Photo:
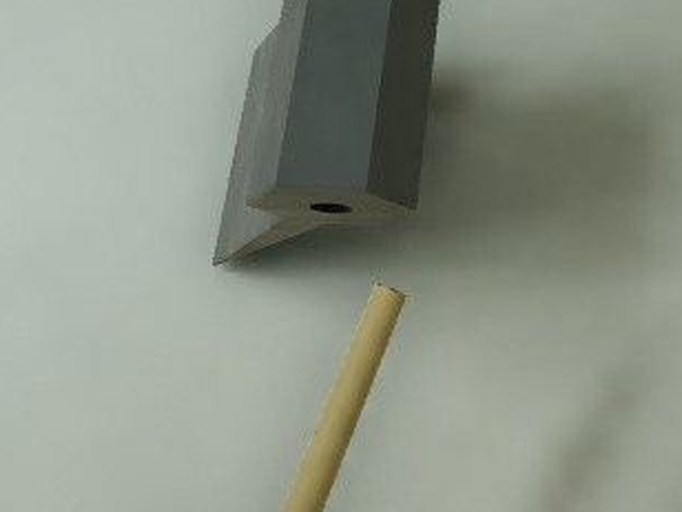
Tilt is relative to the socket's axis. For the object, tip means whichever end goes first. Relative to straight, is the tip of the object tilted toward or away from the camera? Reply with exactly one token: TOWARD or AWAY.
TOWARD

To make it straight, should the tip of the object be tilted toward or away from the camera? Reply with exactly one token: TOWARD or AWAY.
AWAY

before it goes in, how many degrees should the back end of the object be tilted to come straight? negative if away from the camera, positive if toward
+12.1°

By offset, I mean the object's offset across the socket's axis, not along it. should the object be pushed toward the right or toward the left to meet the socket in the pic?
toward the left

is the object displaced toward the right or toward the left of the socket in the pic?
toward the right

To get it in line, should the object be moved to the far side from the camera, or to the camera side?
To the camera side, 2 mm.

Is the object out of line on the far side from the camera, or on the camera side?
On the far side from the camera, 2 mm.

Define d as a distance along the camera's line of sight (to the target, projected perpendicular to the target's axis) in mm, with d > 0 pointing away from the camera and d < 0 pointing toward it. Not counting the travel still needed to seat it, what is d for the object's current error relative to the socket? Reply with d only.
2

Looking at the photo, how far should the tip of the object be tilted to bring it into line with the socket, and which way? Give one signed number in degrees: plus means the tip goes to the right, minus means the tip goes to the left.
-15.6°

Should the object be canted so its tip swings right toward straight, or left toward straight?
Left
